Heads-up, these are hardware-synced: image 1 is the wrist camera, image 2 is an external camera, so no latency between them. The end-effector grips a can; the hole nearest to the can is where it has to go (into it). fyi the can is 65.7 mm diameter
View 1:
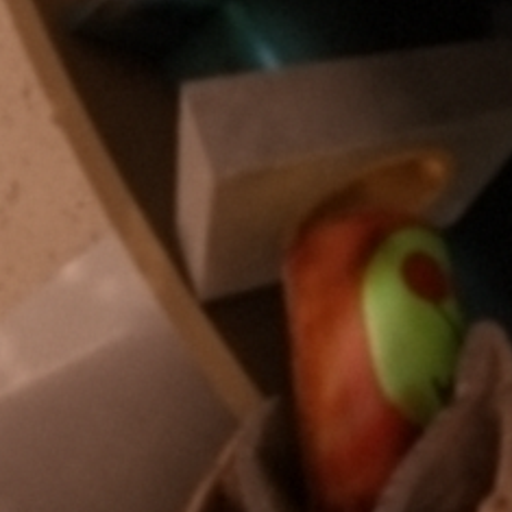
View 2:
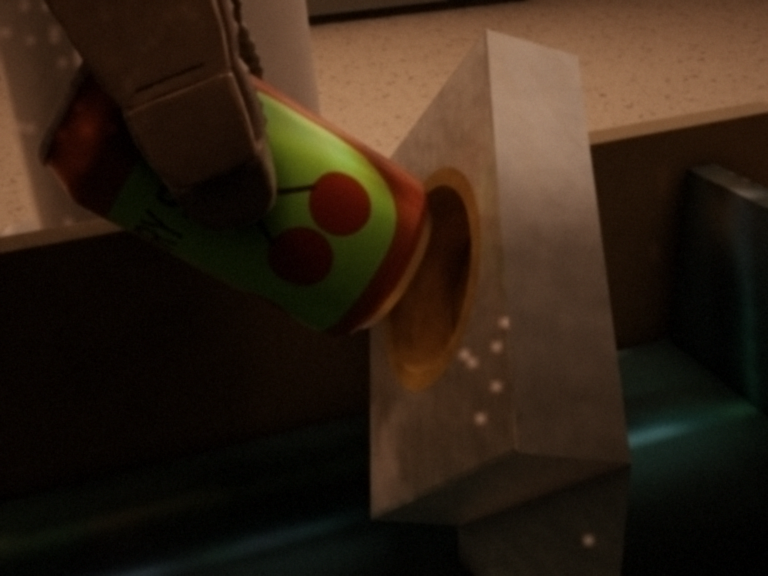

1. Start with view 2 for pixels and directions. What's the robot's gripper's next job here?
Swing the can's back end 19° toward the bottom of the picture and 3° toward the viewer, pivoting on its leading end. Move the can 1 mm toward the bottom of the picture and 11 mm toward the viewer. Then slide it straight in.
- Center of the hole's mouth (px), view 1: (371, 208)
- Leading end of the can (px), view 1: (360, 240)
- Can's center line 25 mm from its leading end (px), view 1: (370, 293)
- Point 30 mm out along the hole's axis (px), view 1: (404, 271)
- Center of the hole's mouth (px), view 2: (426, 278)
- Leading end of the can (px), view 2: (393, 269)
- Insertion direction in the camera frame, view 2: [0.92, 0.15, 0.35]
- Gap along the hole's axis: 9 mm
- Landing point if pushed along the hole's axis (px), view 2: (415, 273)
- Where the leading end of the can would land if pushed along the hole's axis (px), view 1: (352, 222)
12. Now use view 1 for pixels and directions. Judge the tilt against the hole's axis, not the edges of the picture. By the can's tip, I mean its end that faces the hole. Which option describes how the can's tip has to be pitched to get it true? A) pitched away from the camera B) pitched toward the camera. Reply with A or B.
B
